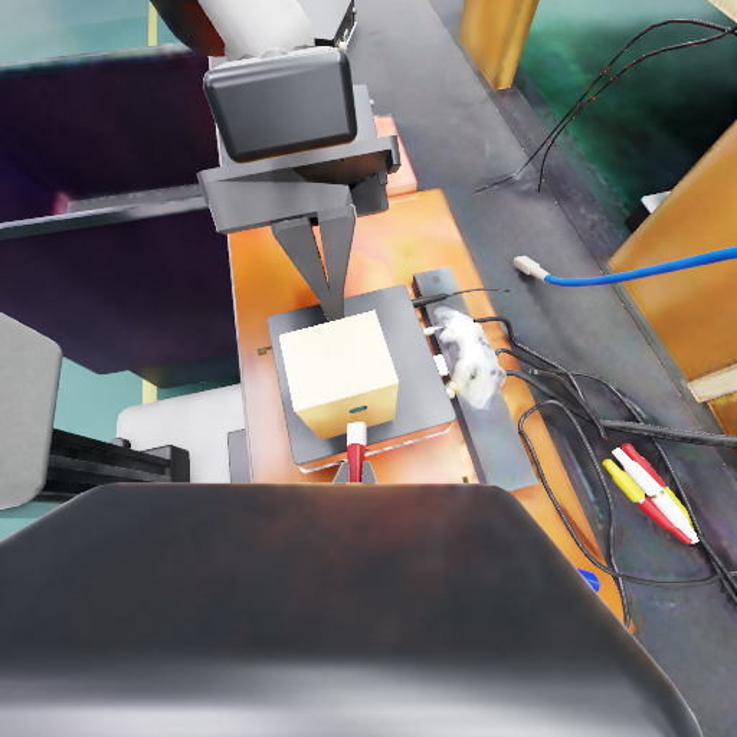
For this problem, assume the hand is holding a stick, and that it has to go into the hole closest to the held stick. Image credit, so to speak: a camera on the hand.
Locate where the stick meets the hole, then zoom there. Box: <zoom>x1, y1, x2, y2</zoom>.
<zoom>290, 340, 440, 490</zoom>
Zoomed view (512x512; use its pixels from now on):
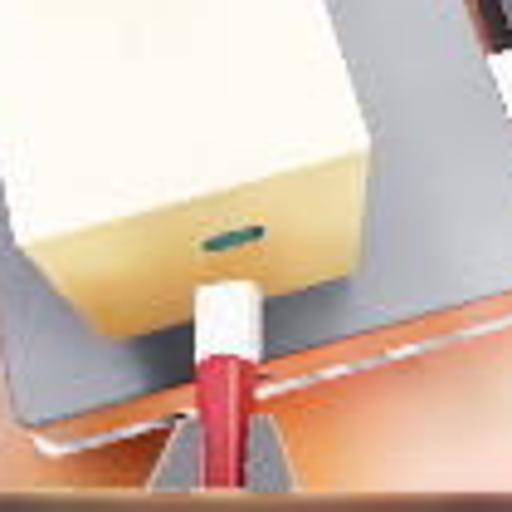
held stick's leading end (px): (228, 286)
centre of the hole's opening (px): (233, 239)
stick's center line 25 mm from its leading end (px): (225, 476)
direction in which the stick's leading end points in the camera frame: [0.00, -0.92, 0.39]
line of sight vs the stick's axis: 75.9 degrees
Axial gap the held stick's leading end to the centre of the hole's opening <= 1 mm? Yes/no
no
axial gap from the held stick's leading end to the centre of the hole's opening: 8.0 mm
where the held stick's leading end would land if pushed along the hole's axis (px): (214, 232)
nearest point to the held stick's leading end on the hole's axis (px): (248, 291)
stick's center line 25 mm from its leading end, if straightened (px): (277, 469)
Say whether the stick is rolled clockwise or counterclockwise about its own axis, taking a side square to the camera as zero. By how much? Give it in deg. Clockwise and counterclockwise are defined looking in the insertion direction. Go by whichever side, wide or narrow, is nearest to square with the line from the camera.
Hard to tell from this view: somewhere between 19.0 degrees counterclockwise and 58.0 degrees counterclockwise. I'd look again from closer, or from another side.
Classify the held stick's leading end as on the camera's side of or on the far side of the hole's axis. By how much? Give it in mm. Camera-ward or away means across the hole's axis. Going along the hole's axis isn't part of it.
Unclear from this view: probably between 13.0 mm to the camera's side and 2.0 mm to the camera's side. I'd look again from closer, or from another side.
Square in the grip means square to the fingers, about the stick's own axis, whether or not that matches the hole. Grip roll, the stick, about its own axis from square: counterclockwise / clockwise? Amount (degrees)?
Unclear from this view: somewhere between 15.0 degrees counterclockwise and 55.0 degrees counterclockwise. I'd look again from closer, or from another side.
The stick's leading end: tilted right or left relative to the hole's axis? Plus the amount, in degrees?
right, 15.7 degrees
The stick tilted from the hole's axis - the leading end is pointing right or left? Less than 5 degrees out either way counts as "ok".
right
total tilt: 15.7 degrees
